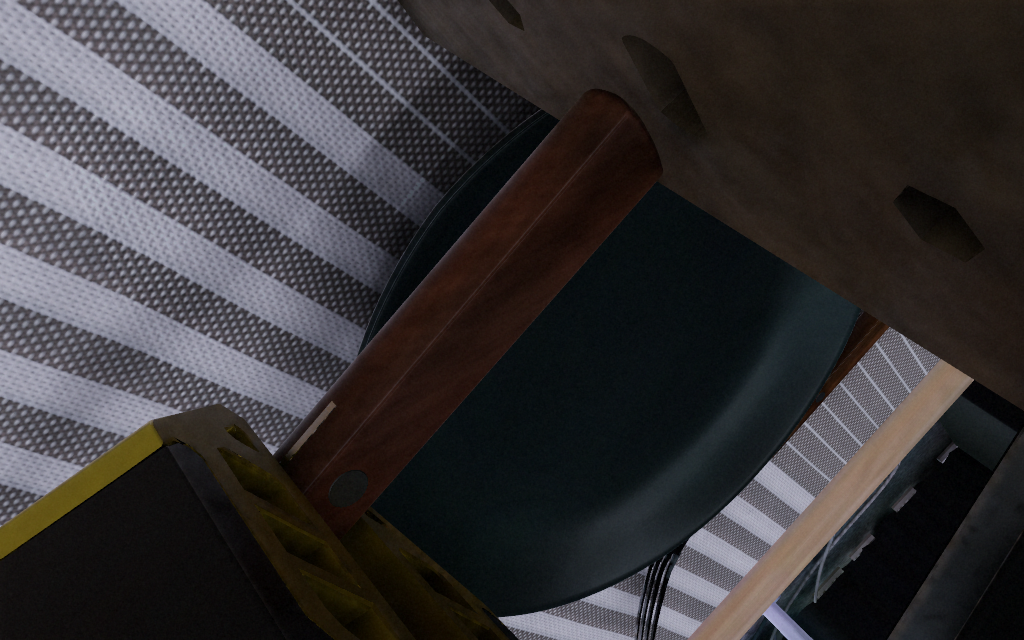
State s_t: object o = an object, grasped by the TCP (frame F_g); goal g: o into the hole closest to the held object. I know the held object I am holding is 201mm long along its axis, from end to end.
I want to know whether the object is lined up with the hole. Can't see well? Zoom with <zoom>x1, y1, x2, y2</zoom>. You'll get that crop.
<zoom>310, 0, 800, 490</zoom>
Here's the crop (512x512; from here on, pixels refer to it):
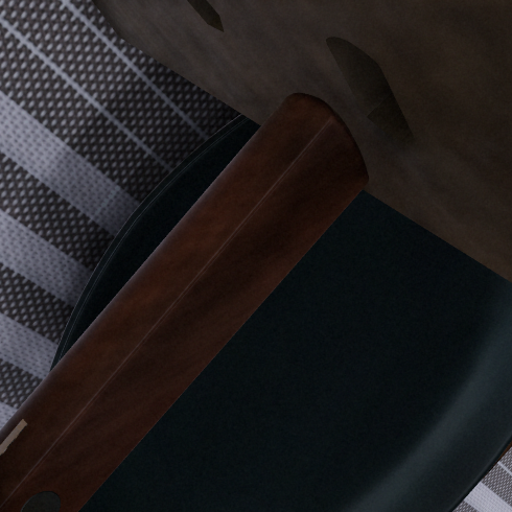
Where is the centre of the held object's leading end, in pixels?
(339,126)
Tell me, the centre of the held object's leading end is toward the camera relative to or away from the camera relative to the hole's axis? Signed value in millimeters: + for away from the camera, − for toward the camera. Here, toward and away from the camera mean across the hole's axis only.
7.9
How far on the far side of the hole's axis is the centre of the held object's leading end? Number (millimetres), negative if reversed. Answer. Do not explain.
7.9
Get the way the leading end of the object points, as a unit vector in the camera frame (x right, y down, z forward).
[0.64, -0.76, 0.11]
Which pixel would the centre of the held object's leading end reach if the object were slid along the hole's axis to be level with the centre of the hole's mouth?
(359,107)
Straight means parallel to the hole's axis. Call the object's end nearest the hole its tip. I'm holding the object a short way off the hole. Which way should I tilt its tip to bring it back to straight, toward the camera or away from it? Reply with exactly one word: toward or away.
toward
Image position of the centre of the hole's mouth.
(371,91)
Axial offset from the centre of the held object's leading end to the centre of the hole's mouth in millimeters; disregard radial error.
3.7 mm
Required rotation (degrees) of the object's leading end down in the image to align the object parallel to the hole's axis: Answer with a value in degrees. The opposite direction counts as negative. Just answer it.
4
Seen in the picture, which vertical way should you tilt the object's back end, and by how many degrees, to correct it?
Up, 4°
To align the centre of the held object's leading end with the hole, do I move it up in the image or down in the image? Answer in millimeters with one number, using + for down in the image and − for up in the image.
-0.3
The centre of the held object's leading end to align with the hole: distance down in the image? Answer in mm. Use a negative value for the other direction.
-0.3
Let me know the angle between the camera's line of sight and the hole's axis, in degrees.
72°
